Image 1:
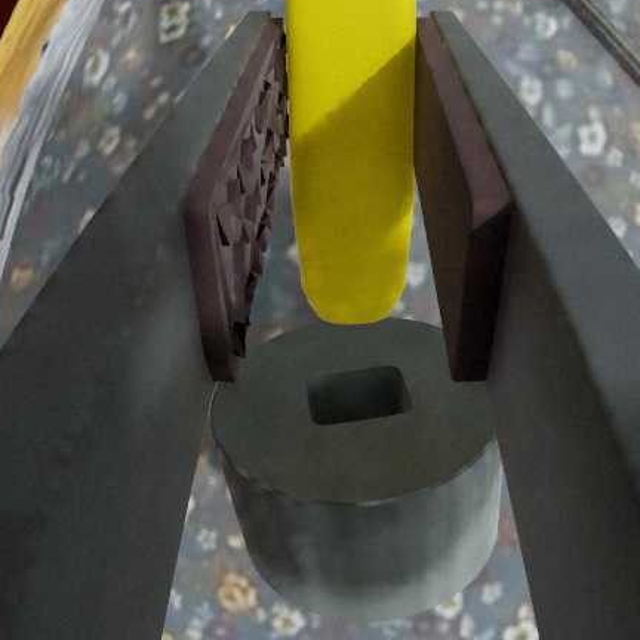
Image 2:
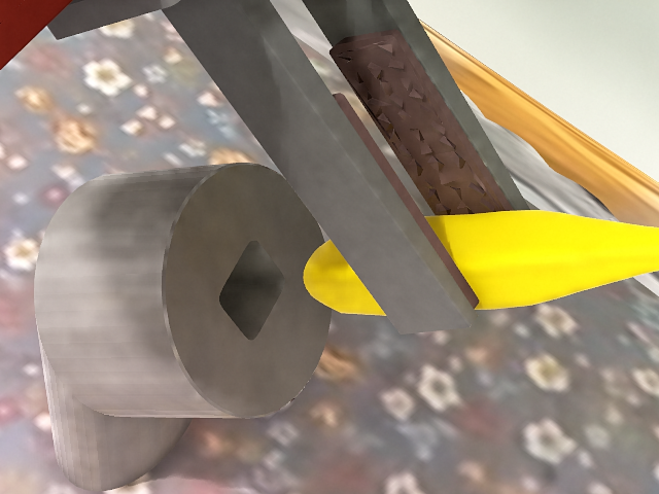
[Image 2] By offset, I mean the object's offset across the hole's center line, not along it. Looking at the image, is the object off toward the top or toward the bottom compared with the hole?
It's off toward the top of the image.
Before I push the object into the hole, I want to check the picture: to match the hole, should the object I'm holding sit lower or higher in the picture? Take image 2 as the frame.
lower
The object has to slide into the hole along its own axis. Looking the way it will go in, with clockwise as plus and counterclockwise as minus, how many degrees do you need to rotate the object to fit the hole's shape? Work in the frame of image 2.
-6°
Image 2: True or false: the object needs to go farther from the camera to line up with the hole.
True
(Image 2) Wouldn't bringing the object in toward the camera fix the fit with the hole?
No
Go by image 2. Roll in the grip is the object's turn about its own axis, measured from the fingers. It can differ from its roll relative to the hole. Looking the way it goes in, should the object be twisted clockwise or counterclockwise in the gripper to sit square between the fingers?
It should be twisted clockwise in the gripper.
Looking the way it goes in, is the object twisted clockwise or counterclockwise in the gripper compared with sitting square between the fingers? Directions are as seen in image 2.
It's twisted counterclockwise in the gripper.
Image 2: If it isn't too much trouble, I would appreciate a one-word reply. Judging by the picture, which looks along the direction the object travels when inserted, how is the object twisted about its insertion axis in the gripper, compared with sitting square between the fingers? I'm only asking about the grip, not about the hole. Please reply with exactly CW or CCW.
CCW
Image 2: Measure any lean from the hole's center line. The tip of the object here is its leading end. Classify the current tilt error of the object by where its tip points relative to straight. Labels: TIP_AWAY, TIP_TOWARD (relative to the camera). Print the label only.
TIP_AWAY
